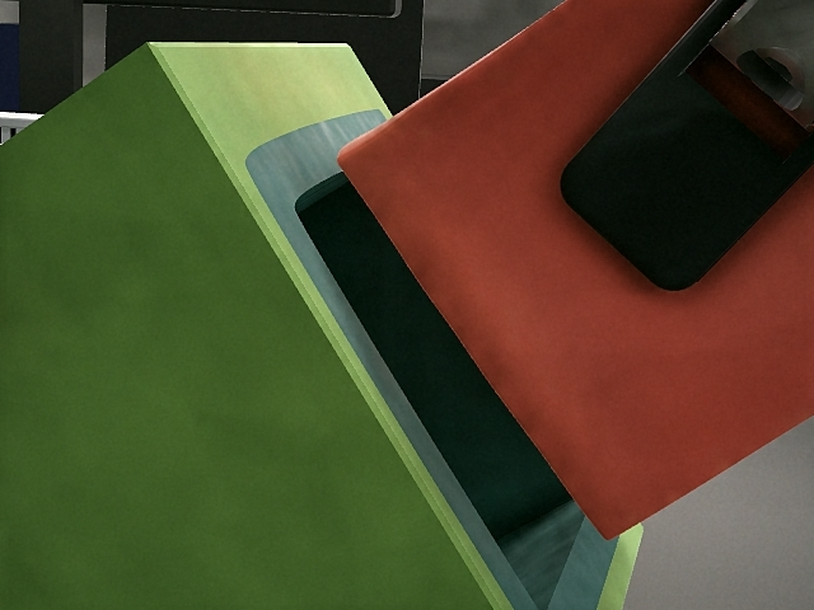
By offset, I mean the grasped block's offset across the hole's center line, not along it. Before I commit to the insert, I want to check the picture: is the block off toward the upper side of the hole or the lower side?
It's off toward the upper side in the picture.
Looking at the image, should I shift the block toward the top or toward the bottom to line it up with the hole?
Shift it toward the bottom of the image.
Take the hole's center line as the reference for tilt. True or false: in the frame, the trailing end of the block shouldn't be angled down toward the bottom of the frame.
False
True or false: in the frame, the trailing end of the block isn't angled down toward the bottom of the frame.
True
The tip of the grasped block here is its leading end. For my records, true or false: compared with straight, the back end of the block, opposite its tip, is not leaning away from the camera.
False
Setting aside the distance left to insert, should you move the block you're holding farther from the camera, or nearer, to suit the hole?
Nearer
